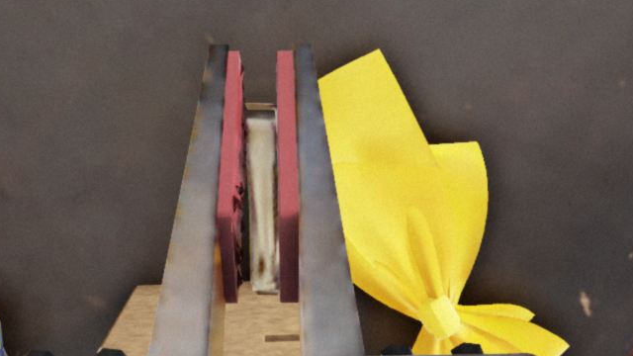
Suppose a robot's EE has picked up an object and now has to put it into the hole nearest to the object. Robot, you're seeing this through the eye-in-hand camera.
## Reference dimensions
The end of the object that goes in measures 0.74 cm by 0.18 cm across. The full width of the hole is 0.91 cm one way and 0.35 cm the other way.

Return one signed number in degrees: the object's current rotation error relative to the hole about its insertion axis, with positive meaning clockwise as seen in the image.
6.4

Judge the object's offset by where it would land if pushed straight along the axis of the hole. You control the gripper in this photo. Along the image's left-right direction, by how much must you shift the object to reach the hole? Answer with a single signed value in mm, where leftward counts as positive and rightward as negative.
-3.2 mm

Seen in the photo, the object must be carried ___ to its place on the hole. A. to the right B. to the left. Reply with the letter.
A

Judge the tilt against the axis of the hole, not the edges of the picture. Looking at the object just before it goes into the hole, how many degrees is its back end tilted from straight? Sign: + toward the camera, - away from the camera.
+18.0°

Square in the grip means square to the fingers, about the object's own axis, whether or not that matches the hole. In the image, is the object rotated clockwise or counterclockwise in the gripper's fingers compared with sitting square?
clockwise

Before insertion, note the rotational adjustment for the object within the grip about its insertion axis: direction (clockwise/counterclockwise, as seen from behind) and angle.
Counterclockwise, 6.9°

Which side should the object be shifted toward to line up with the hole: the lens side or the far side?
the lens side
